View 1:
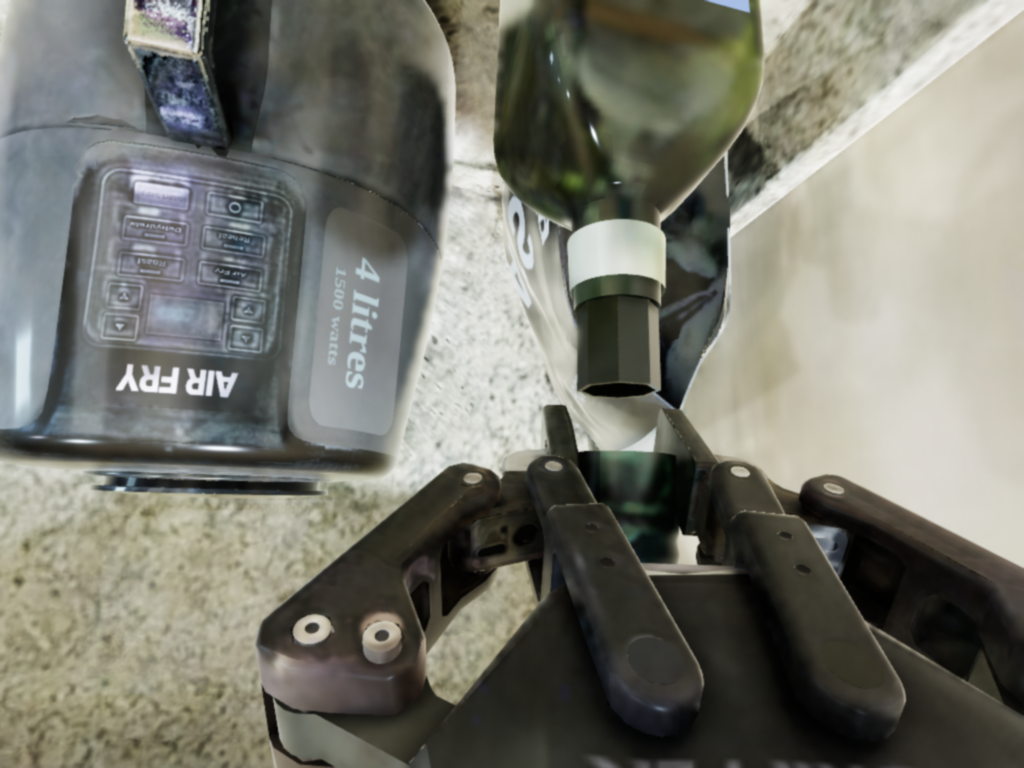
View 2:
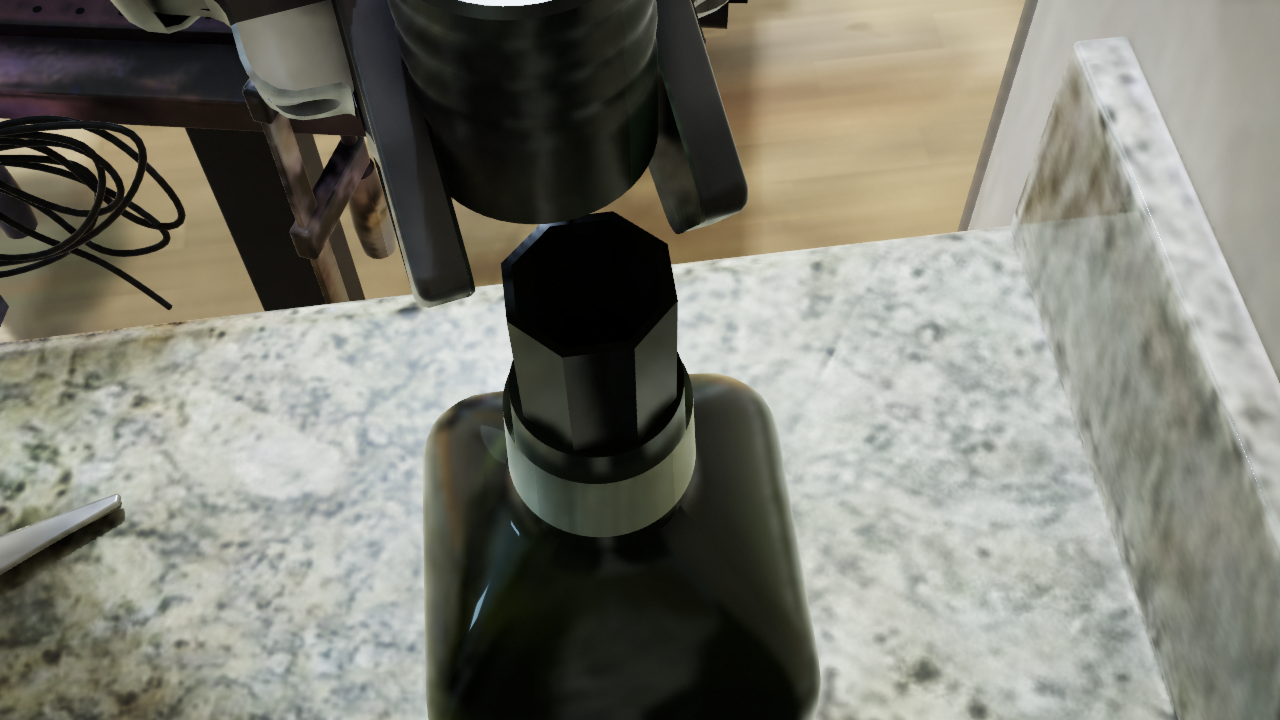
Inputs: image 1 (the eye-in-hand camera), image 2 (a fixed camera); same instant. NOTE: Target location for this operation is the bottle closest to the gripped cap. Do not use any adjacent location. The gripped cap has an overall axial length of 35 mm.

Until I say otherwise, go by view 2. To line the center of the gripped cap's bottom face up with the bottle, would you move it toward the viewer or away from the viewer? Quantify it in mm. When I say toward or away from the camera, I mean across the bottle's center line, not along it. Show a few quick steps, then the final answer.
View 2: leading end at (539, 129), bottle at (588, 281)
View 1: leading end at (619, 455), bottle at (618, 390)
Let g be the gap along the axis, d the offset away from view 2's camera, and s the offset to the right in view 2
s ≈ -4.4 mm
In view 2 it looks 20.2 mm out along the axis: 0.58 g + 0.82 d + 0.02 s = 20.2
In view 1 it looks 18.4 mm out along the axis: 0.98 g - 0.19 d + 0.09 s = 18.4
Solving: g = 21.1 mm, d = 9.8 mm
Answer: 9.8 mm toward
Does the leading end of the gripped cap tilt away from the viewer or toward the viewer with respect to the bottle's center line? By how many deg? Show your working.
Leading end at (539, 129)
20 mm back along its center line: (526, 16)
If it were straight, that would be at (526, 15)
The difference has a component of 0.9 px toward the viewer
At about 6.09 px/mm, that's 0.9 / 6.09 = 0.1 mm
Its rear end leans asin(0.1 / 20) = 0° that way
Answer: 0 degrees
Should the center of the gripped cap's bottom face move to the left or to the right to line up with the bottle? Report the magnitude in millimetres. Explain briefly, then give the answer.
Leading end at (539, 129), bottle at (588, 281)
Gap along the axis ≈ 21.1 mm
Pushed straight on, it lands at (551, 228)
Its miss has a component of 31.1 px to the left
Scale that way ≈ 7.1 px/mm
Offset = 31.1 / 7.1 = 4.4 mm
Answer: 4.4 mm right
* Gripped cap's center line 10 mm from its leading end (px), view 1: (620, 491)
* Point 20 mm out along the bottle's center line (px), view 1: (619, 455)
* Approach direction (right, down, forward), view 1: [0.03, -0.98, 0.22]
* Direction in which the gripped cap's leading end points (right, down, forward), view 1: [0.03, -0.98, 0.21]
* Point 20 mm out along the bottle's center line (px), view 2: (580, 191)
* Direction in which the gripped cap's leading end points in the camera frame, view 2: [0.02, 0.52, 0.85]
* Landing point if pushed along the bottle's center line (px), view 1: (618, 382)
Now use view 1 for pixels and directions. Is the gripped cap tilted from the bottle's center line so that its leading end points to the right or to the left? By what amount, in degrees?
0 degrees
